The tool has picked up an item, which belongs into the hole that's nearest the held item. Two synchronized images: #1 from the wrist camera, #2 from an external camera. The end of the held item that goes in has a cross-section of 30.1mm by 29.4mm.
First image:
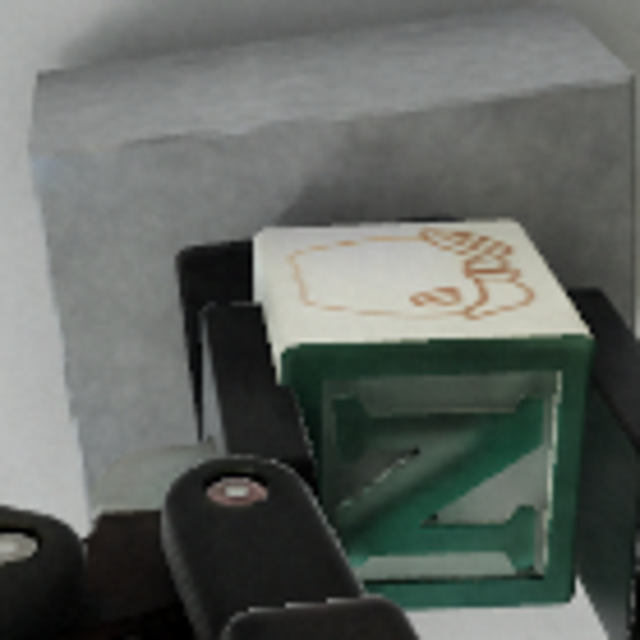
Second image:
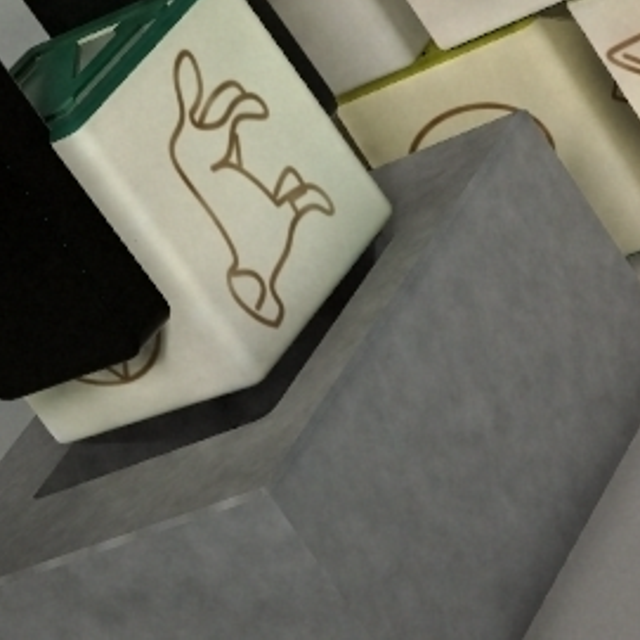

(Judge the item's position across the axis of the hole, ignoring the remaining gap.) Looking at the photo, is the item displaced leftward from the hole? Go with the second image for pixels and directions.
No
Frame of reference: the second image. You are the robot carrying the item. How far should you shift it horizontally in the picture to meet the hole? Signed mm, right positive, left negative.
-3.2 mm
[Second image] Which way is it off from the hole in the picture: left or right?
Right
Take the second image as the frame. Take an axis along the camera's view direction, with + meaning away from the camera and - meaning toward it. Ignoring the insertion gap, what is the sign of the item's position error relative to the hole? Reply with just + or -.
+
